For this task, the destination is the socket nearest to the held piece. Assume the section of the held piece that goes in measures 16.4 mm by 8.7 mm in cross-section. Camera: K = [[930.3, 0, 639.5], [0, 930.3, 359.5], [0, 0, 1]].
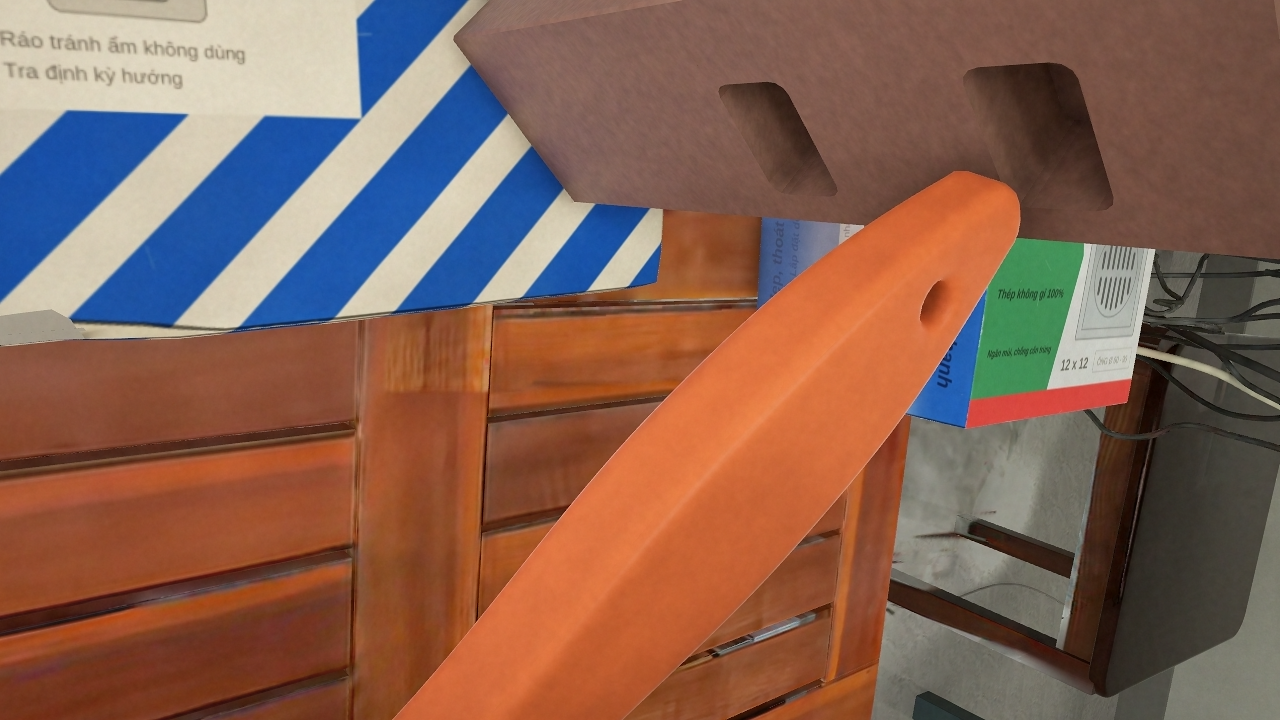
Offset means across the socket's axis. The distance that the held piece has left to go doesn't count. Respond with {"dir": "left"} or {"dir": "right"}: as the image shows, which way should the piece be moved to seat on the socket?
{"dir": "right"}

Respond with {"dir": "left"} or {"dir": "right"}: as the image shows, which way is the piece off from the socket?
{"dir": "left"}

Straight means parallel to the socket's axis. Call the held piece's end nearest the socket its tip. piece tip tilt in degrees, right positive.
8

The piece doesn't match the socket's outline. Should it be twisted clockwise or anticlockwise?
anticlockwise

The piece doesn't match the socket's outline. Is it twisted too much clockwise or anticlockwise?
clockwise

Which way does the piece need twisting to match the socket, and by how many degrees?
Counterclockwise, 10°

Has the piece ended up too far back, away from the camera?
Yes

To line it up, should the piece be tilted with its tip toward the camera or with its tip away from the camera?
Tilt it 6° with its tip away from the camera.

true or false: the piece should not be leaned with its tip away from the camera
false
